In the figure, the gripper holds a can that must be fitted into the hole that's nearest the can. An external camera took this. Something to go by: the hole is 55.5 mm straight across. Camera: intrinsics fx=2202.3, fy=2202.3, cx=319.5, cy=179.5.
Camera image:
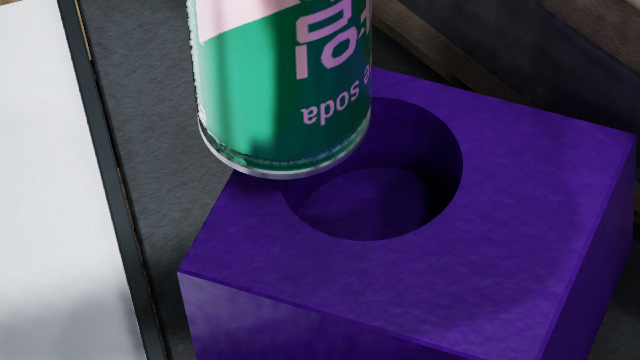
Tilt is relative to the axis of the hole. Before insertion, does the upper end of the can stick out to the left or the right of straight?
right

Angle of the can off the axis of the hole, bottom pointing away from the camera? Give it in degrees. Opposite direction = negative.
-2

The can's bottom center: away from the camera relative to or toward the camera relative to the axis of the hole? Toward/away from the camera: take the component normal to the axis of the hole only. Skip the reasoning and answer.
Away

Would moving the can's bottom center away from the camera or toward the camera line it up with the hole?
Toward
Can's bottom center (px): (284, 115)
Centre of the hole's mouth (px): (370, 167)
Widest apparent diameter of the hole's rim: 186 px
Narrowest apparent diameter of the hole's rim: 143 px
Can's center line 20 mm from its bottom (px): (282, 69)
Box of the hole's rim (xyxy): [278, 97, 462, 241]
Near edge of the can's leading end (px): (292, 180)
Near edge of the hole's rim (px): (380, 240)
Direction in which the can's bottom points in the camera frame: [0.02, 0.66, 0.75]
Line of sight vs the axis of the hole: 39°
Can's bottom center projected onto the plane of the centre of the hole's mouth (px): (287, 138)
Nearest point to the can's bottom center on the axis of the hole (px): (367, 143)
